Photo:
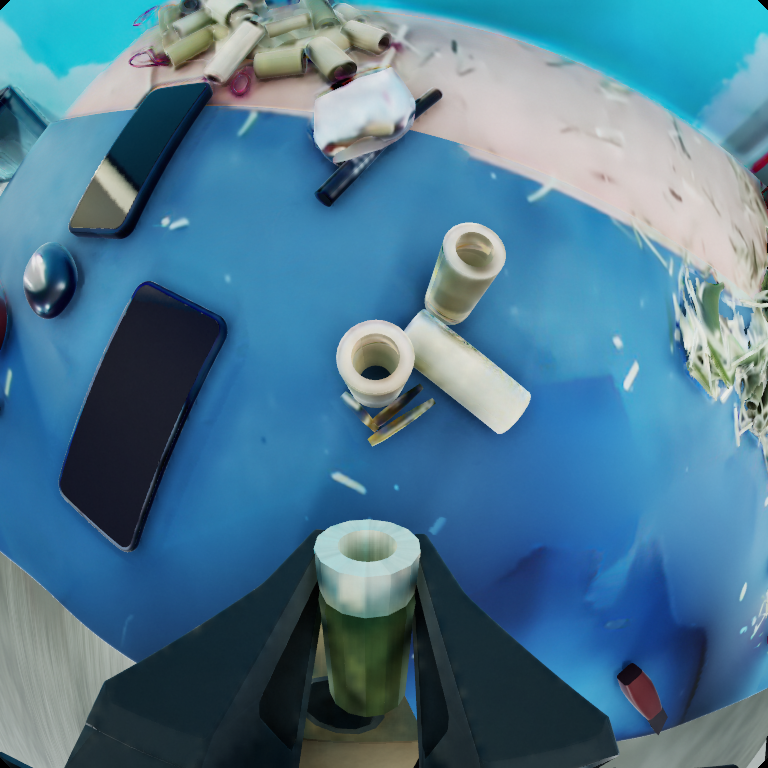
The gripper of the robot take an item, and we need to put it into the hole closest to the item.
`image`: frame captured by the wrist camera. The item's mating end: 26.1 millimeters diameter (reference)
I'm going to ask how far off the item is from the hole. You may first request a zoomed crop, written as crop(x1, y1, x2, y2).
crop(180, 398, 550, 768)
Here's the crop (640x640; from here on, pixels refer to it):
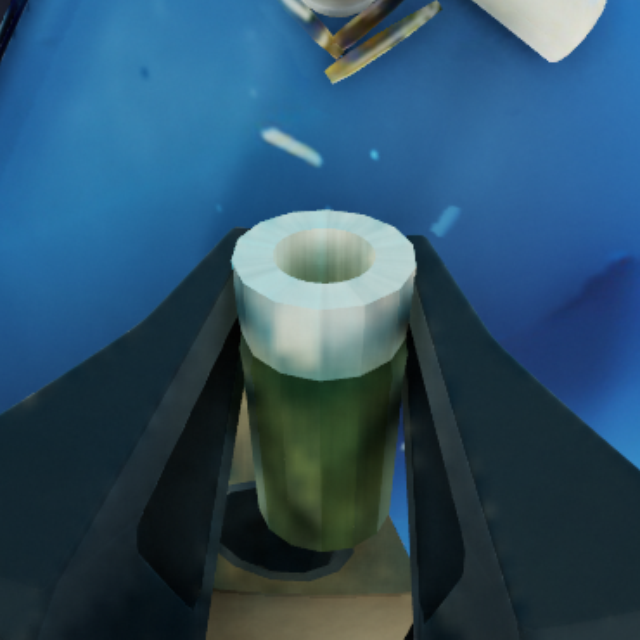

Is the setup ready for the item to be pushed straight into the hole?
Not yet. Swing the item's back end 11 degrees right and 18 degrees away from the camera, pivoting on its leading end. Move the item 7.2 mm left and 1.4 mm towards the camera. Then slide it straight in.
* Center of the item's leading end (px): [324, 501]
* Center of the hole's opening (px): [277, 528]
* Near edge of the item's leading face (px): [312, 551]
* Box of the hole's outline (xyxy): [210, 488, 341, 572]
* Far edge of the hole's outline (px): [291, 492]
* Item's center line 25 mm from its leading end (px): [323, 426]
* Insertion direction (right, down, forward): [-0.25, 0.96, -0.13]
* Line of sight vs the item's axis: 34 degrees
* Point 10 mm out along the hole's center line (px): [287, 496]
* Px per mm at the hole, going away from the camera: 2.9
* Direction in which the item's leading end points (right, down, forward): [-0.02, 0.99, 0.15]

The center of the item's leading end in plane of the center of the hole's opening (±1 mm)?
No
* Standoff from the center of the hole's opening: 10.4 mm
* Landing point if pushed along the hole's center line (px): [312, 534]
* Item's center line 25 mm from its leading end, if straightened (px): [357, 407]
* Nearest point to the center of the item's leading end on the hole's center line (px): [288, 494]
